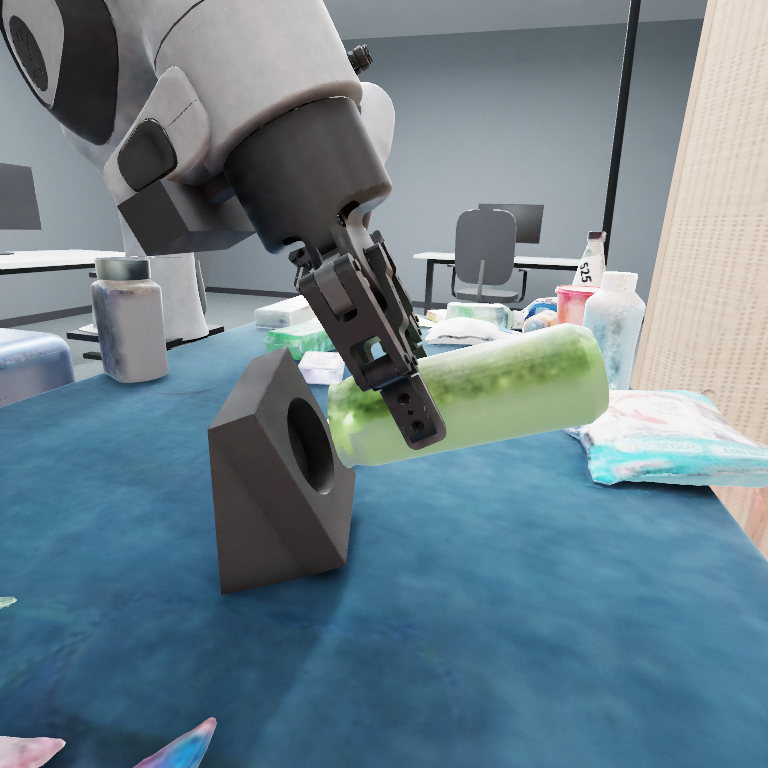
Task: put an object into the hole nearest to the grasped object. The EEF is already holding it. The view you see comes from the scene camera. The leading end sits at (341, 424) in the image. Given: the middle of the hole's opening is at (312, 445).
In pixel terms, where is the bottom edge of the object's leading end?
(350, 468)
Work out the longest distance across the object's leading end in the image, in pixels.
88
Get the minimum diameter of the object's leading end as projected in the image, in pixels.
25
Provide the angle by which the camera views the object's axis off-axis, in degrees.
74
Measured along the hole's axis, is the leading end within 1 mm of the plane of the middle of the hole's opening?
no
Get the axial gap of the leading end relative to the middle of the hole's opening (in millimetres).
22
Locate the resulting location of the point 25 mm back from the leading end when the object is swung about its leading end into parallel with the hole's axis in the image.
(379, 411)
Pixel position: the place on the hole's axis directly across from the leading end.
(344, 434)
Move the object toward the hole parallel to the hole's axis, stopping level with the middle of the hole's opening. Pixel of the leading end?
(308, 435)
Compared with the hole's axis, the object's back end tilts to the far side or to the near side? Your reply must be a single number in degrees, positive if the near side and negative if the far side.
-1
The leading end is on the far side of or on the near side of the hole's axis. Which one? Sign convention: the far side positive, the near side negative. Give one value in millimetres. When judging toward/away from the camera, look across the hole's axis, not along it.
-1
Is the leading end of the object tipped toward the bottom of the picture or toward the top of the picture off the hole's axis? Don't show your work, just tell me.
up
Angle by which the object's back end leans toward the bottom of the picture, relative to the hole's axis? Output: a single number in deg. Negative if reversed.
+6
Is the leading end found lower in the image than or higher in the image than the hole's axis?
higher
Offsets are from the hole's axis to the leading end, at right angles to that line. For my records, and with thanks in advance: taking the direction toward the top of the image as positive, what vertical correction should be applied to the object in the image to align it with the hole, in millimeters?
-6 mm
